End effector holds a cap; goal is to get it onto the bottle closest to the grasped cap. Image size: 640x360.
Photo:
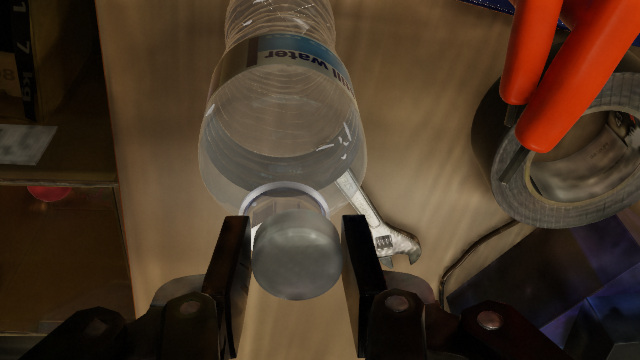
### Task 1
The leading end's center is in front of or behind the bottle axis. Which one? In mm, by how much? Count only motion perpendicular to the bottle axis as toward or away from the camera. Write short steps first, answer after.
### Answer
Leading end at (297, 245), bottle at (283, 241)
Gap along the axis ≈ 3.4 mm
Pushed straight on, it lands at (296, 237)
Its miss has a component of 4.2 px toward the viewer
Scale that way ≈ 2.3 px/mm
Offset = 4.2 / 2.3 = 1.8 mm
=> in front, 1.8 mm
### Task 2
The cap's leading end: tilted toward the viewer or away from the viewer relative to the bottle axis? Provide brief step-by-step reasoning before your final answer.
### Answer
Leading end at (297, 245)
10 mm back along its center line: (296, 267)
If it were straight, that would be at (297, 270)
The difference has a component of 2.8 px toward the viewer
At about 2.35 px/mm, that's 2.8 / 2.35 = 1.2 mm
Its tail end leans asin(1.2 / 10) = 7° that way, so its leading end points away from the viewer
=> away
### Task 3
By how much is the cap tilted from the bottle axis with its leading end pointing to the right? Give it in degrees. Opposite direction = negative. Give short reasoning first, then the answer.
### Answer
Leading end at (297, 245)
10 mm back along its center line: (296, 267)
If it were straight, that would be at (297, 270)
The difference has a component of 0.6 px to the left
At about 3.51 px/mm, that's 0.6 / 3.51 = 0.2 mm
Its tail end leans asin(0.2 / 10) = 1° that way, so its leading end points to the right
=> 1
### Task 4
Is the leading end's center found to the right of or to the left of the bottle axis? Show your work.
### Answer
Leading end at (297, 245), bottle at (283, 241)
Gap along the axis ≈ 3.4 mm
Pushed straight on, it lands at (296, 237)
Its miss has a component of 13.5 px to the right
Scale that way ≈ 3.26 px/mm
Offset = 13.5 / 3.26 = 4.1 mm
=> right
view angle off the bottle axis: 46°
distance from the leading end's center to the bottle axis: 4.5 mm
